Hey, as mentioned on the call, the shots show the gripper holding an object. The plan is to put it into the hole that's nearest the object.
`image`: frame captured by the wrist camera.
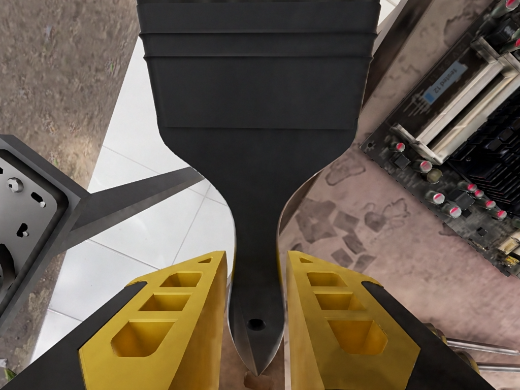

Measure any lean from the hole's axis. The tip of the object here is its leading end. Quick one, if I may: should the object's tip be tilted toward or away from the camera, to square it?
Toward
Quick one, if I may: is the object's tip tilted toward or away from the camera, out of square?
Away
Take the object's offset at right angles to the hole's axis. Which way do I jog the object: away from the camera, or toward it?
toward
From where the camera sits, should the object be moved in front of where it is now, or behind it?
in front
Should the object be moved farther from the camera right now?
No
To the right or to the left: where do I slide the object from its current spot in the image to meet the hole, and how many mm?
To the right, 3 mm
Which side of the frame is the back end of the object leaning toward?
Left
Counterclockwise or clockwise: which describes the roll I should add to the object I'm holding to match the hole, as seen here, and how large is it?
Clockwise, 4°.
